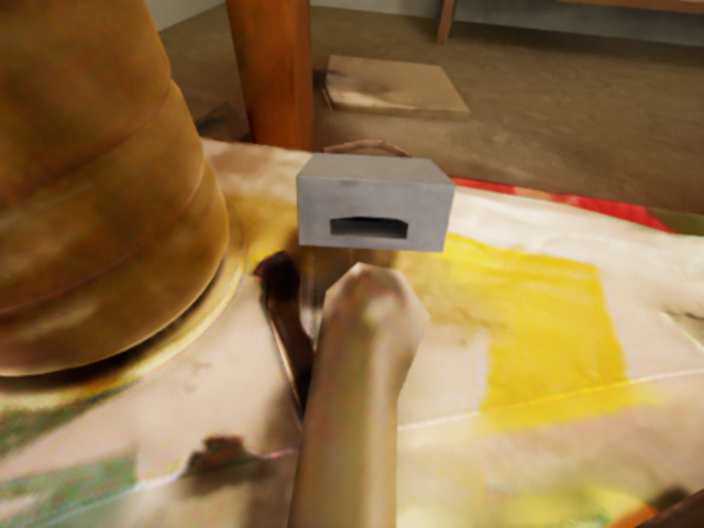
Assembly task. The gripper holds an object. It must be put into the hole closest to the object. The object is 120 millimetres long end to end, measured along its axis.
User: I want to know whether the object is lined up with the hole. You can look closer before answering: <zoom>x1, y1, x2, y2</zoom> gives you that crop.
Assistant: <zoom>180, 98, 610, 528</zoom>
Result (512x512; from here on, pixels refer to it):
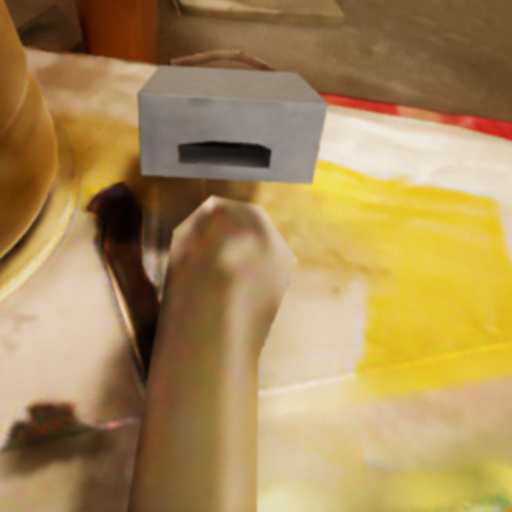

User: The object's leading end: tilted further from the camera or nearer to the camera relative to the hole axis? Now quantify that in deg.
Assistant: 18.9 degrees nearer

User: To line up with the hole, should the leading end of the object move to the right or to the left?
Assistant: Left

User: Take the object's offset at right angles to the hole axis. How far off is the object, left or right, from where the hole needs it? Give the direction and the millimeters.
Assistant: 0.9 mm right

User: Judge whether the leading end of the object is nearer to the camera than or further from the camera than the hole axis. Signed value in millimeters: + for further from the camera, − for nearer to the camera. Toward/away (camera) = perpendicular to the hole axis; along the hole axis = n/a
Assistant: -0.8

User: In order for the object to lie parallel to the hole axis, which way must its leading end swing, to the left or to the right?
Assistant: Left

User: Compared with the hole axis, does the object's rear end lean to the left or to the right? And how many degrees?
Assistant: 4.0 degrees left

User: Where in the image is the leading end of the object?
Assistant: (232, 202)

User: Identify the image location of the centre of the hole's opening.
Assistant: (224, 154)

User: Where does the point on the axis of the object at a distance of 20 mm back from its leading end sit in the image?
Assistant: (230, 326)

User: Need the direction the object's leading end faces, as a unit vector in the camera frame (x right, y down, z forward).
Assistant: [0.07, -0.73, 0.68]

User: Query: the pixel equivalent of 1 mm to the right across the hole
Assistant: 4.8

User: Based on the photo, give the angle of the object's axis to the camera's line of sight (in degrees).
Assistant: 47.6

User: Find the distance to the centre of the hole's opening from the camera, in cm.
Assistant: 8.0 cm

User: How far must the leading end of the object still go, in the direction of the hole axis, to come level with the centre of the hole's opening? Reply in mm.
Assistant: 22.5 mm

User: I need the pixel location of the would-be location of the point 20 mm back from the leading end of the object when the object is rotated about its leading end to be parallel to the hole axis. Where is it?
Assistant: (240, 290)

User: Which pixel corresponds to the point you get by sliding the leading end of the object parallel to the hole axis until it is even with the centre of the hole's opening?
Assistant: (228, 150)
